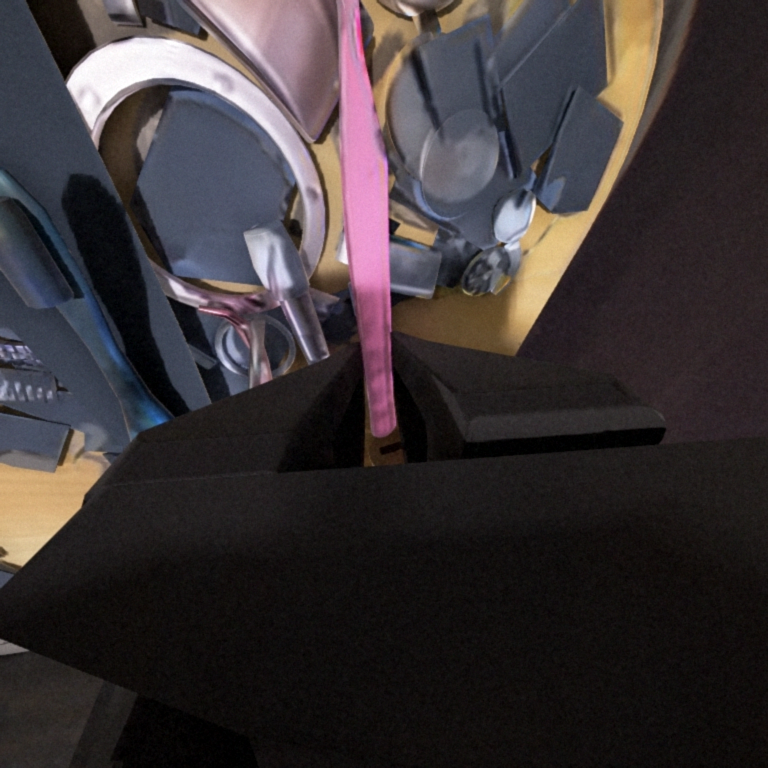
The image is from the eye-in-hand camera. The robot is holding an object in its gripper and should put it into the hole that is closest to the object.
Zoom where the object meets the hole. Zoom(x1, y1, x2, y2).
zoom(300, 360, 420, 480)
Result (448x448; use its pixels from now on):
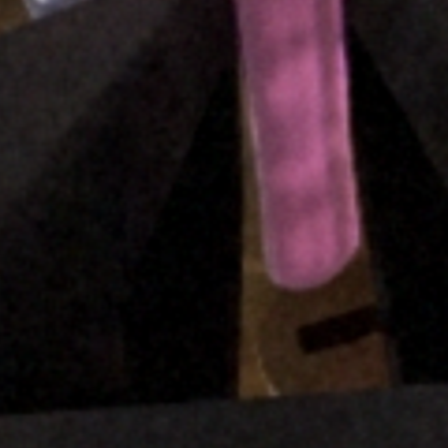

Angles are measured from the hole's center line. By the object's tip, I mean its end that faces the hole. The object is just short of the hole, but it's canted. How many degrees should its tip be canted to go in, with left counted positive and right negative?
-11°

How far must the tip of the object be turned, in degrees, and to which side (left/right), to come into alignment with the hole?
11 degrees, right

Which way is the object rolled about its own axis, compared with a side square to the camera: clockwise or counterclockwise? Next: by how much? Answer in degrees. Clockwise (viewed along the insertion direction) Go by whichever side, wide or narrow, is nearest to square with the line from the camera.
Counterclockwise, 22°

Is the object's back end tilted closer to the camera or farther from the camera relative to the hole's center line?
Closer

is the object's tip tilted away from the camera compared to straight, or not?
yes

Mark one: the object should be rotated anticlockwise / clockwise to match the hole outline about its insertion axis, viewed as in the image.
clockwise

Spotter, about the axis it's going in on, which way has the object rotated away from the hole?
Counterclockwise
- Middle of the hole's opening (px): [344, 328]
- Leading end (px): [312, 280]
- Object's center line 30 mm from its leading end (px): [299, 87]
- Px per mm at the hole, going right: 8.0
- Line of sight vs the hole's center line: 40°
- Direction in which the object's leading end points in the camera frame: [0.04, 0.77, 0.63]
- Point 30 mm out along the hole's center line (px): [282, 156]

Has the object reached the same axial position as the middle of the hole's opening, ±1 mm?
No
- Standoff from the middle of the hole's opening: 9.8 mm
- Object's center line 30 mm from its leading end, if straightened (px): [241, 91]
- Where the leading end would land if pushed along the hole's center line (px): [331, 331]
